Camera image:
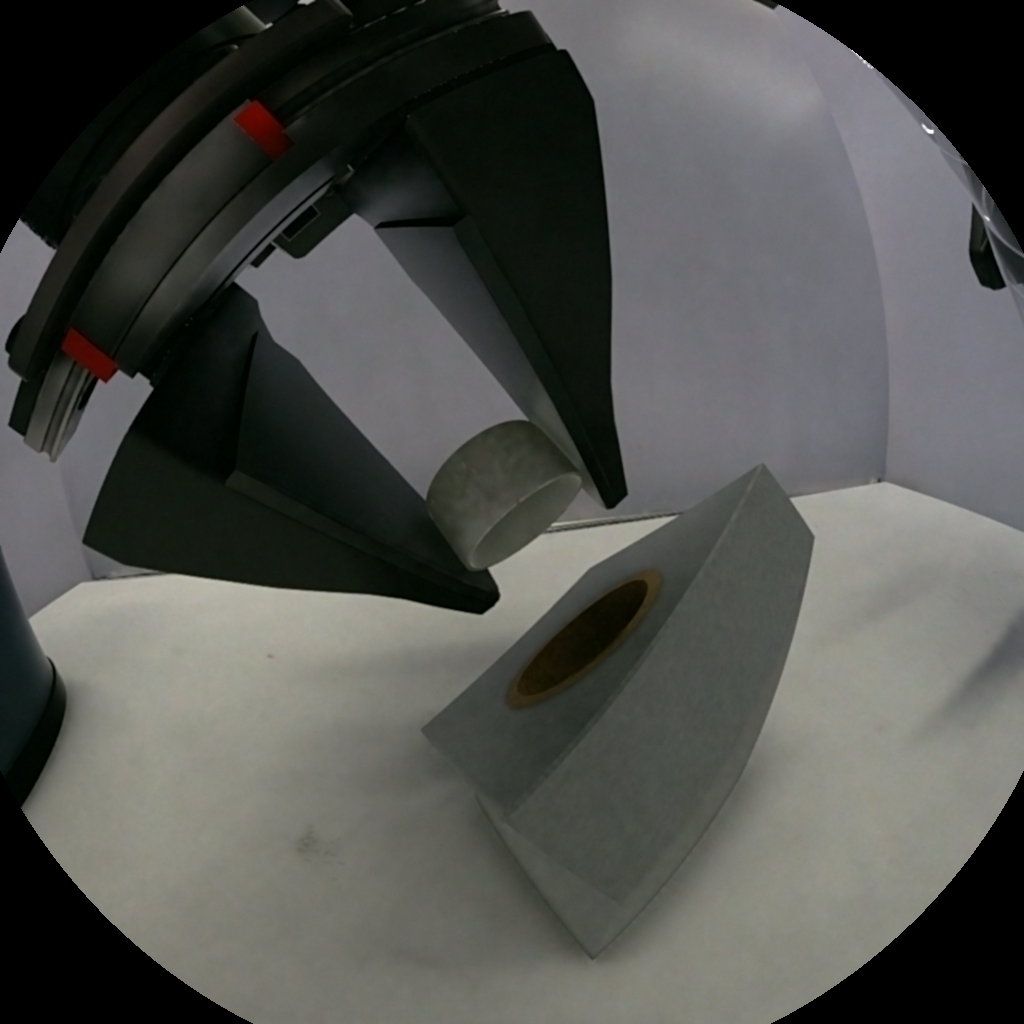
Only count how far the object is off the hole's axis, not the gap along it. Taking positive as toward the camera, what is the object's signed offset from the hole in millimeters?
-3 mm
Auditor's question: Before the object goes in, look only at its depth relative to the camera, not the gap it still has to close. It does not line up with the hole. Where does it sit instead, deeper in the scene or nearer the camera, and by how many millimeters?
Deeper in the scene, 3 mm
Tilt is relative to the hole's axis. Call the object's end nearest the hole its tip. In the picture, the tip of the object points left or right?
left
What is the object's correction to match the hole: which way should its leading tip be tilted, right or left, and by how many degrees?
Right, 2 degrees
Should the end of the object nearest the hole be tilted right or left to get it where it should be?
right
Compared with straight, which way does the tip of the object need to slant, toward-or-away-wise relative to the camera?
Away from the camera
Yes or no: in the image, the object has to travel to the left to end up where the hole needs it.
Yes
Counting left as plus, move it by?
7 mm
